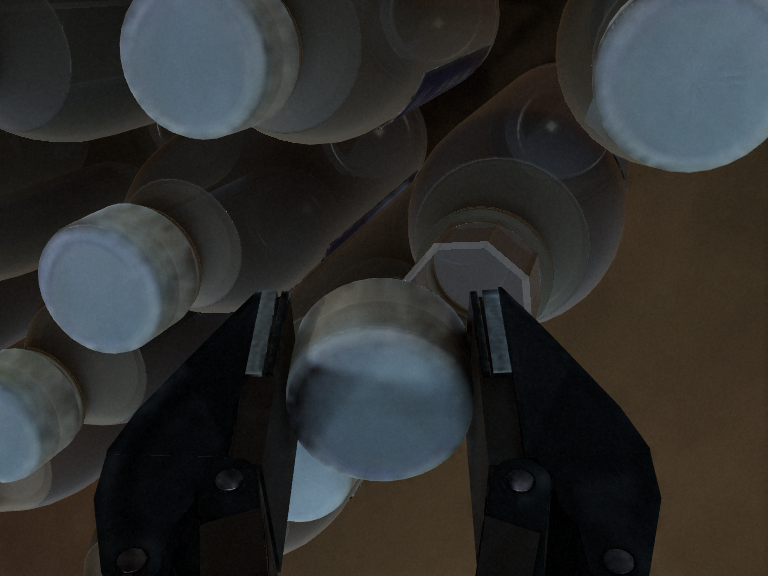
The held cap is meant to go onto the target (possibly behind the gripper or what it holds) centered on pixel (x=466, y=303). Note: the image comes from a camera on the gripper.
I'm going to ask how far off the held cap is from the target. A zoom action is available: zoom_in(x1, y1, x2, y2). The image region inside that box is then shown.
zoom_in(220, 170, 620, 570)
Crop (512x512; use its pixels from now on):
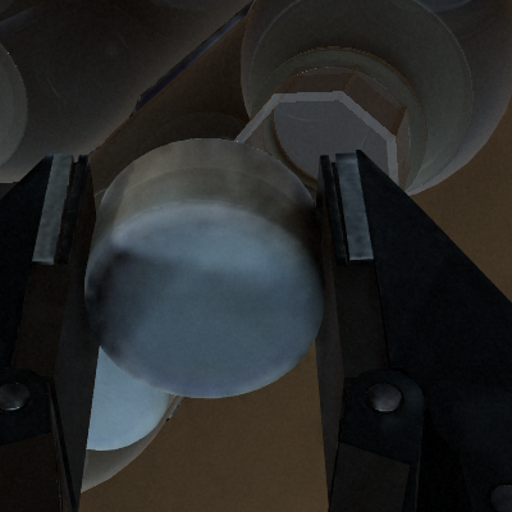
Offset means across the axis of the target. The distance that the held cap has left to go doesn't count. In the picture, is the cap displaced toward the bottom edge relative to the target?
Yes
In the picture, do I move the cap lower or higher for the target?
Move it higher in the picture.
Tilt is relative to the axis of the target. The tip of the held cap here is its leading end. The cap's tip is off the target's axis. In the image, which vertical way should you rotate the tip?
Down
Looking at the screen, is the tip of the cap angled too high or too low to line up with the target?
Too high
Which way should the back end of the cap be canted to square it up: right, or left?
It should be canted left.
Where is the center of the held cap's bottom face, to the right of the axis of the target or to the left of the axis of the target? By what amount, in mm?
left, 12.2 mm
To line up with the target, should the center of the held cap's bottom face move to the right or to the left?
right
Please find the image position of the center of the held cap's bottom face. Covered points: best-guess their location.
(207, 234)
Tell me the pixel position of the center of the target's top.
(316, 170)
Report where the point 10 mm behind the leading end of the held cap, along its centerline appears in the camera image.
(205, 275)
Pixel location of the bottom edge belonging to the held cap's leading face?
(208, 324)
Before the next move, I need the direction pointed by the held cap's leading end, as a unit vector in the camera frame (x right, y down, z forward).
[0.03, -0.48, 0.88]
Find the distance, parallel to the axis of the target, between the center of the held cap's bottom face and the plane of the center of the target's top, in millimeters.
16.8 mm
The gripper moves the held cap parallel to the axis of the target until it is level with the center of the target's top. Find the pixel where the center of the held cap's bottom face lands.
(239, 190)
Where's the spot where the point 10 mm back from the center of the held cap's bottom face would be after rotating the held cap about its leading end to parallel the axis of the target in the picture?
(186, 266)
